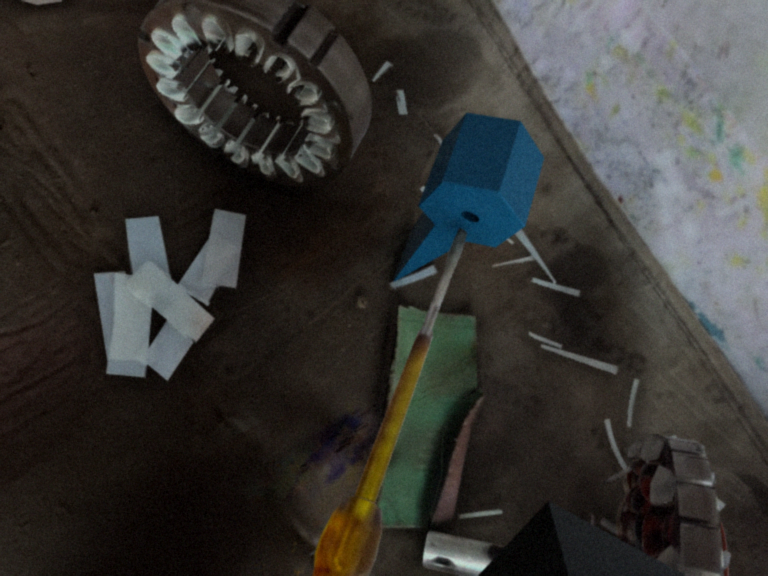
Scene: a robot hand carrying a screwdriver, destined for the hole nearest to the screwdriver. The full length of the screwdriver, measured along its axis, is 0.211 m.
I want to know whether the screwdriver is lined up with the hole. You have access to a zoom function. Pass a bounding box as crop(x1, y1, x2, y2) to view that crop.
crop(410, 200, 510, 300)
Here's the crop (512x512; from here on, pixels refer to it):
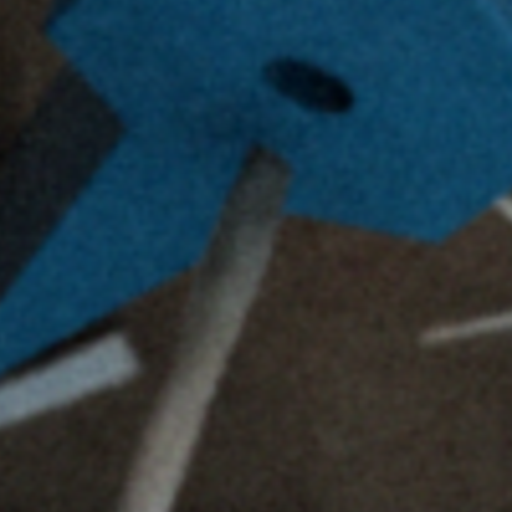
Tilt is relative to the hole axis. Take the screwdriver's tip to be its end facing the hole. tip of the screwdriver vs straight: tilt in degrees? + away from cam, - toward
+5°
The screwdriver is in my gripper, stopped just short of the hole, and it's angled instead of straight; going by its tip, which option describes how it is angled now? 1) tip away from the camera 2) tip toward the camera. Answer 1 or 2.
1
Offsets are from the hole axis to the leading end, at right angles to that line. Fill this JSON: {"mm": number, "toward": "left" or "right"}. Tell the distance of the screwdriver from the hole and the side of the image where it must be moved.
{"mm": 0.9, "toward": "right"}
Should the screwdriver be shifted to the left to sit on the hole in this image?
No
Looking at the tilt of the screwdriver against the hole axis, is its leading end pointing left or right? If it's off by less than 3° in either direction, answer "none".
none
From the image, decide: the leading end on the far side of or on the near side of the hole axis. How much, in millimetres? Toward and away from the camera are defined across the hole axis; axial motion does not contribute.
Far side, 6.0 mm
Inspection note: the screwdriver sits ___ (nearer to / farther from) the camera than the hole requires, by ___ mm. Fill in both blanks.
Farther from, 6.0 mm
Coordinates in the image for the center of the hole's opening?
(308, 85)
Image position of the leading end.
(273, 153)
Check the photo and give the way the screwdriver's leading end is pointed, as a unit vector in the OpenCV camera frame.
[0.34, -0.79, 0.51]
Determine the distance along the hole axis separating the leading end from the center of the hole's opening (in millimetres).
2.8 mm
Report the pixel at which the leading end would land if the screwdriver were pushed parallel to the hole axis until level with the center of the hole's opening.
(283, 124)
